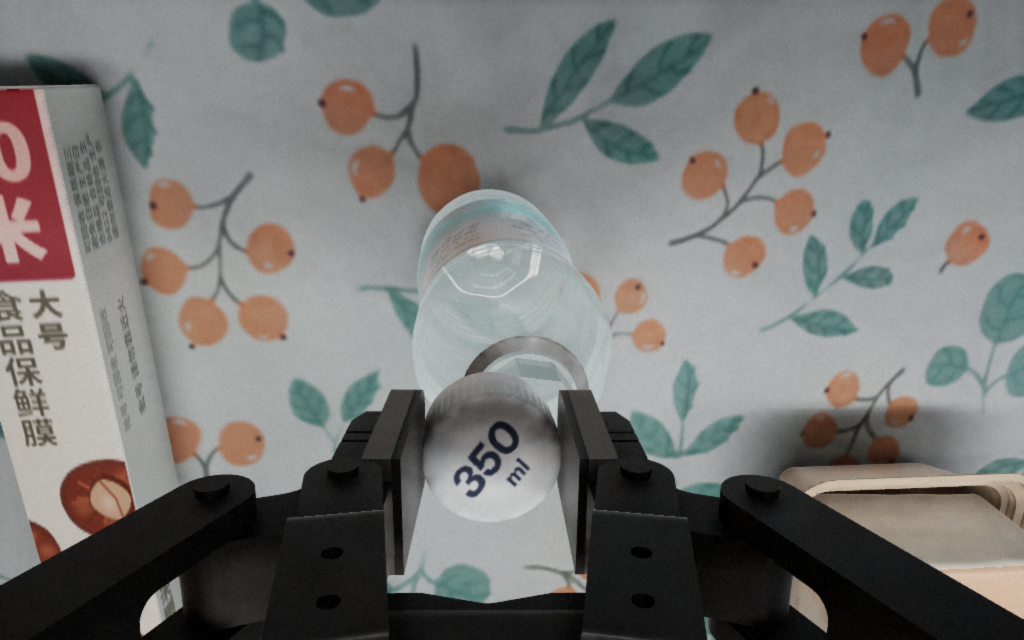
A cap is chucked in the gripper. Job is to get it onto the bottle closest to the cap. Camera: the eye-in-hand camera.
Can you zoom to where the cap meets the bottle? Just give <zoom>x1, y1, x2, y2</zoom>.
<zoom>310, 220, 620, 530</zoom>
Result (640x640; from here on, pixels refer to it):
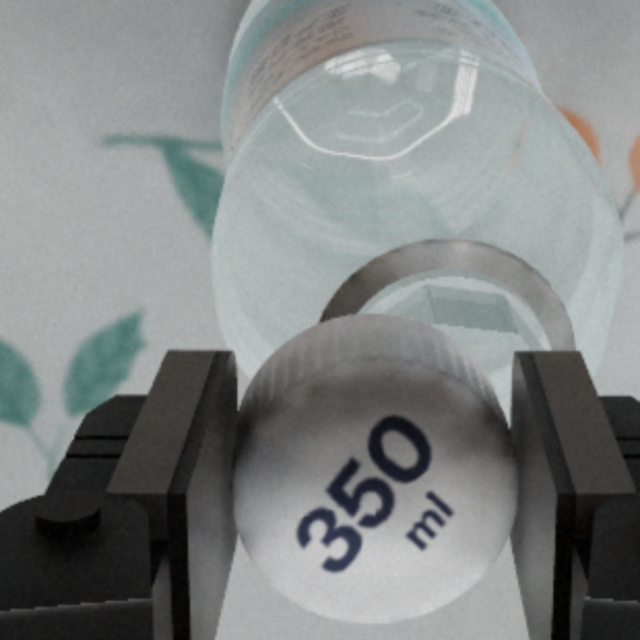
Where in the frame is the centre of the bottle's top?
[457, 421]
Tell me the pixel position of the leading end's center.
[369, 440]
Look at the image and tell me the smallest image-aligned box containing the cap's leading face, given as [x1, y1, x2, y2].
[234, 312, 502, 562]
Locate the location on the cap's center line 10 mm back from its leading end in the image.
[374, 479]
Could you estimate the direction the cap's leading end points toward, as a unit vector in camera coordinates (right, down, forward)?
[-0.09, -0.25, 0.96]
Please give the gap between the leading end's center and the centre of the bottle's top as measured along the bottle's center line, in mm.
1.8
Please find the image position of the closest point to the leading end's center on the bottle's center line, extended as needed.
[459, 429]
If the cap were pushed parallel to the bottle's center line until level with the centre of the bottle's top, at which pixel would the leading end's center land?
[368, 432]
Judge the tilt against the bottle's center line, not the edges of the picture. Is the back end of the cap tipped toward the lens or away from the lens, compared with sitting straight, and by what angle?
Toward the lens, 4.9°
